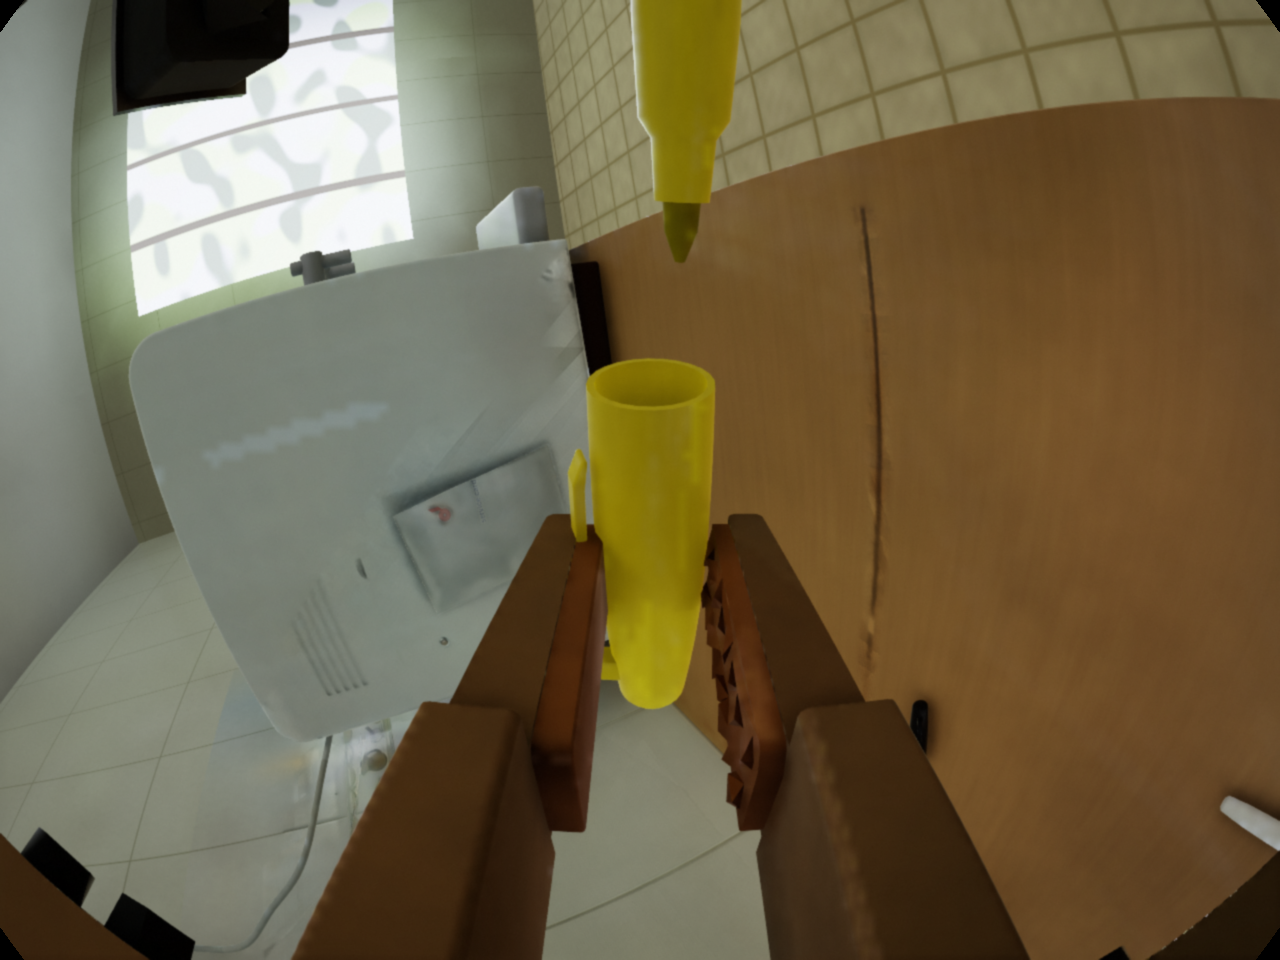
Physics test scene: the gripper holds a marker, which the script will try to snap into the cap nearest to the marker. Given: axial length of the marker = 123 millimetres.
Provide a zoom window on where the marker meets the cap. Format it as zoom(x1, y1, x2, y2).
zoom(390, 50, 960, 620)
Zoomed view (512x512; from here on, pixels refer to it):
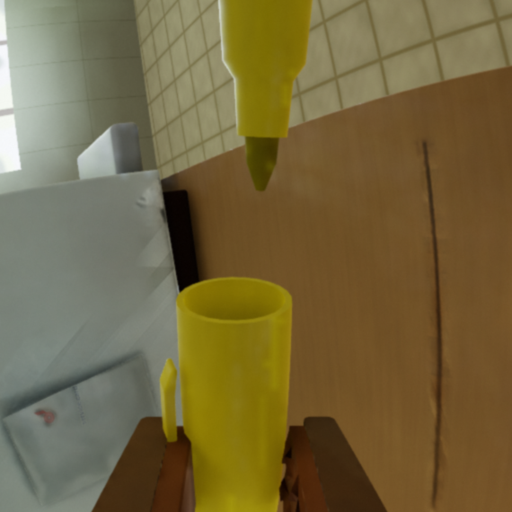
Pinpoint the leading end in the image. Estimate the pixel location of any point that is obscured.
(260, 190)
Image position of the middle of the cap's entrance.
(234, 297)
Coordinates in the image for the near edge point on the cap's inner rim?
(232, 320)
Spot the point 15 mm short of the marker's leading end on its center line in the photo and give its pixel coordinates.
(264, 52)
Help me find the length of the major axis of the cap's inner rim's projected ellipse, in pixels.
102 px
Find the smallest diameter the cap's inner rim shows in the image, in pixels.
41 px
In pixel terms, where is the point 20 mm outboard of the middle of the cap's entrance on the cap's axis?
(232, 118)
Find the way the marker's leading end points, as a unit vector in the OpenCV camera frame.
[-0.01, 0.83, 0.55]
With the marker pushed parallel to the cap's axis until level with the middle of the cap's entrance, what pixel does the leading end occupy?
(259, 292)
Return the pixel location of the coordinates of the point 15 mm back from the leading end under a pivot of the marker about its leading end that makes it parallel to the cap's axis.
(260, 52)
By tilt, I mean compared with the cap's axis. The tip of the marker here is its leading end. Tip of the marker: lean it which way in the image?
Right
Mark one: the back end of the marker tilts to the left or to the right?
right
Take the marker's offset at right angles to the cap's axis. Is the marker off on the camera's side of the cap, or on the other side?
the other side
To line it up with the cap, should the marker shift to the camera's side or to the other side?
the camera's side
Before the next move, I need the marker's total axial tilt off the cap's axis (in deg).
2°
